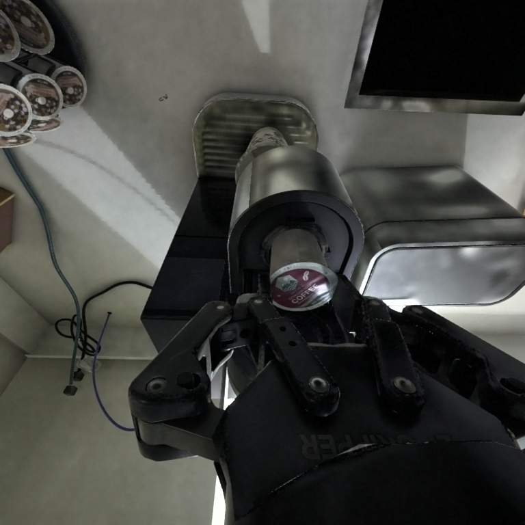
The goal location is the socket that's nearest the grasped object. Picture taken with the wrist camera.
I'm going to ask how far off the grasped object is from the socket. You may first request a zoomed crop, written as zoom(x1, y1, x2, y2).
zoom(230, 160, 390, 320)
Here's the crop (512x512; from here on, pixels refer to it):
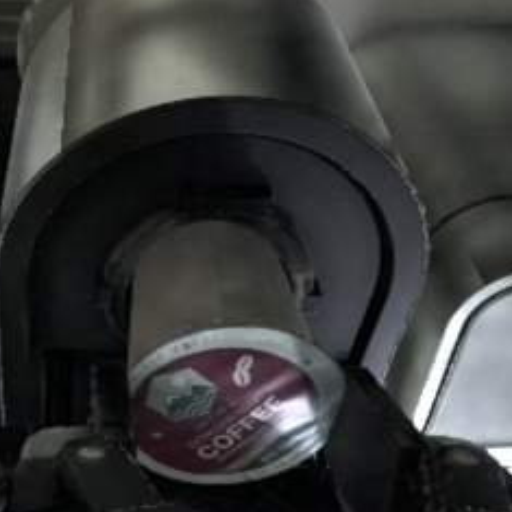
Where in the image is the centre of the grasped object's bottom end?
x=206, y=279
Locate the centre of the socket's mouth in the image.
x=208, y=302
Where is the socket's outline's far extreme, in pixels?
x=215, y=360
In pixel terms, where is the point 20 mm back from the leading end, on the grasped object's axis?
x=215, y=333
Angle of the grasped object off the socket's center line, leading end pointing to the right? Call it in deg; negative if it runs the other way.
-1
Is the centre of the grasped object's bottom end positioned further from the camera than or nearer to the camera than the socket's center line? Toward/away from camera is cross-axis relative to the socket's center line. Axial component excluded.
nearer
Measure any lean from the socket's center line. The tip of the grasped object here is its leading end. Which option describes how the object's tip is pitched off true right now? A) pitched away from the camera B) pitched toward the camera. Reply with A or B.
A
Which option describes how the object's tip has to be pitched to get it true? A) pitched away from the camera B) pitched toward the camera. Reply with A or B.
B
